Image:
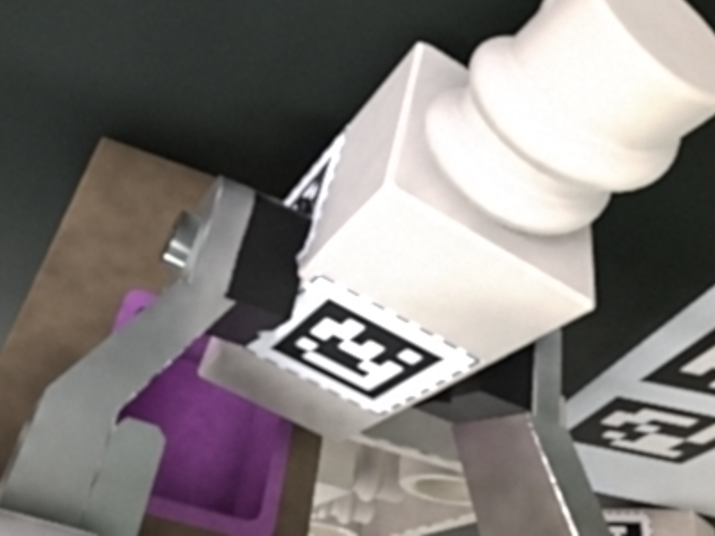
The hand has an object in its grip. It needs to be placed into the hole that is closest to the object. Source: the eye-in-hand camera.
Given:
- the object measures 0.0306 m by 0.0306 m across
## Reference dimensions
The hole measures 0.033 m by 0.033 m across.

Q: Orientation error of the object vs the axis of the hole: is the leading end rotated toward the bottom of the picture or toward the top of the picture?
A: Down

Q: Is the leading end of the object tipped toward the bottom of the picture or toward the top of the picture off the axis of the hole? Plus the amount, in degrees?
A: Down, 2°

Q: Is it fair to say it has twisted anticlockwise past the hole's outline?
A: No

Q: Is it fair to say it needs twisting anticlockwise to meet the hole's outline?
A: Yes
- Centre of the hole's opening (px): [195, 407]
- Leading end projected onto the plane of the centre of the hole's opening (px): [276, 354]
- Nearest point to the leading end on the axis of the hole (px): [205, 395]

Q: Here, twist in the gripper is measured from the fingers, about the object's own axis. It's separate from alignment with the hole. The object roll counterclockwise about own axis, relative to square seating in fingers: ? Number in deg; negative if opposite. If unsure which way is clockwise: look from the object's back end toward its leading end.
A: -7
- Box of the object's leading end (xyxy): [195, 247, 368, 445]
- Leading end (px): [290, 340]

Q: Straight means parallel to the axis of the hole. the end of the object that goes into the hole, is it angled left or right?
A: left

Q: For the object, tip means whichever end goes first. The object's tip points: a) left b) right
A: a

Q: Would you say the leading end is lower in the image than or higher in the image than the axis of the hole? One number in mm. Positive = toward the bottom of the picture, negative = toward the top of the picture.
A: -12.3

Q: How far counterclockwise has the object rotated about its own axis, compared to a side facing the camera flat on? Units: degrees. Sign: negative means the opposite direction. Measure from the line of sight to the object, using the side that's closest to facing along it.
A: 28
